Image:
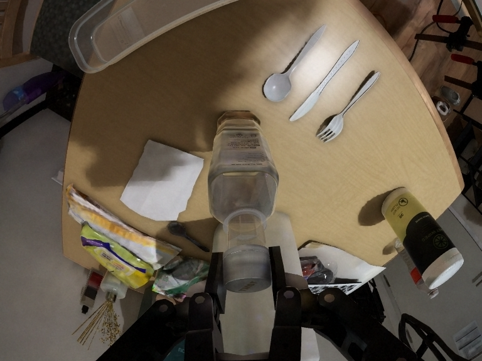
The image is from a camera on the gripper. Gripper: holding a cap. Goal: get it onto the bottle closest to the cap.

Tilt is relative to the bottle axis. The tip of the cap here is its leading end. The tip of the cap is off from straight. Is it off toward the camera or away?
toward
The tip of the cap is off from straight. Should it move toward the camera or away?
away
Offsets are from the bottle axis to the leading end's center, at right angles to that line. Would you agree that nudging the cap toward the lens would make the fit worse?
No
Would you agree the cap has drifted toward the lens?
No
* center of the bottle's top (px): [246, 247]
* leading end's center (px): [246, 255]
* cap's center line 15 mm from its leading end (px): [247, 276]
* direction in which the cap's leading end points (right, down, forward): [-0.04, -0.69, 0.73]
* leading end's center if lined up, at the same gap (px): [246, 252]
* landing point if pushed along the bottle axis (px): [246, 250]
